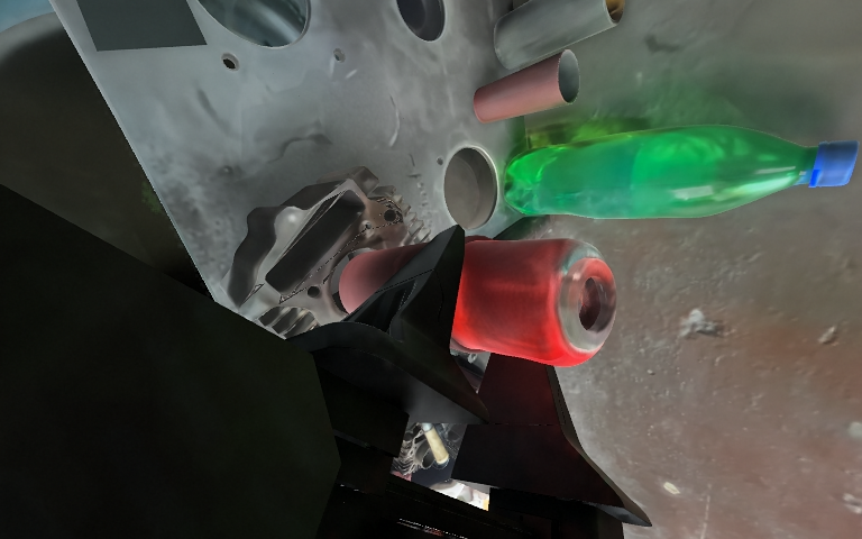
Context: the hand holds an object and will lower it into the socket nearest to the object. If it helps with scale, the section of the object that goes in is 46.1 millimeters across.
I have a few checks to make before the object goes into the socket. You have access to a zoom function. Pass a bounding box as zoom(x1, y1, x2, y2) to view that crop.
zoom(290, 110, 650, 470)
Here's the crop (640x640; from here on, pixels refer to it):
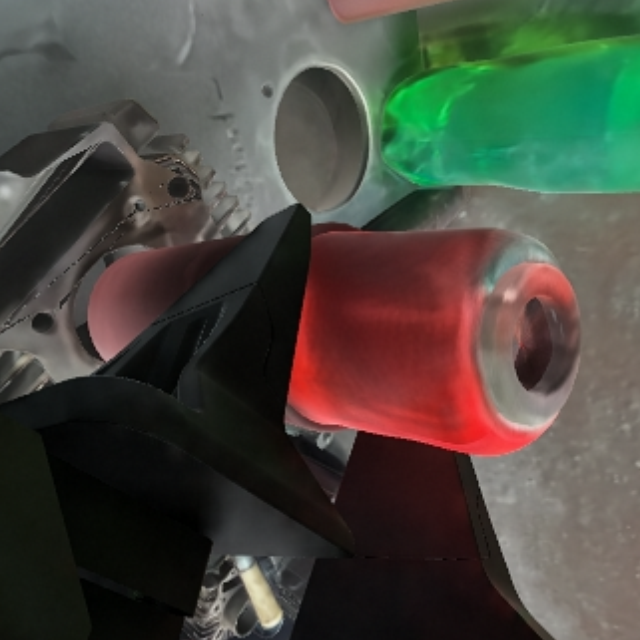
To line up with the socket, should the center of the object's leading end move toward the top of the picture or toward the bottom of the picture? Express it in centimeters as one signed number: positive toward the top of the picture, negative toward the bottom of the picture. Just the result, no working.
0.00
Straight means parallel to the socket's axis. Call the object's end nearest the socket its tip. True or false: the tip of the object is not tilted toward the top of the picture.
True
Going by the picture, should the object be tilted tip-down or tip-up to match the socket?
tip-up
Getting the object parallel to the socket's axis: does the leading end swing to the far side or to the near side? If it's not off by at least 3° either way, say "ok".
near side
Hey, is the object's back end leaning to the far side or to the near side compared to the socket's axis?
near side
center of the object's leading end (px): [149, 314]
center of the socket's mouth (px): [135, 309]
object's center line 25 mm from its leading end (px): [183, 316]
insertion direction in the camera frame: [-0.65, -0.14, 0.74]
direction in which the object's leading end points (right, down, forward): [-0.59, 0.02, 0.80]
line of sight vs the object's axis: 25.9°
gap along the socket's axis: 0.93 cm
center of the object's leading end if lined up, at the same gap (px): [148, 313]
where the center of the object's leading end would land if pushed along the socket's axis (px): [137, 309]
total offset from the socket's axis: 0.05 cm
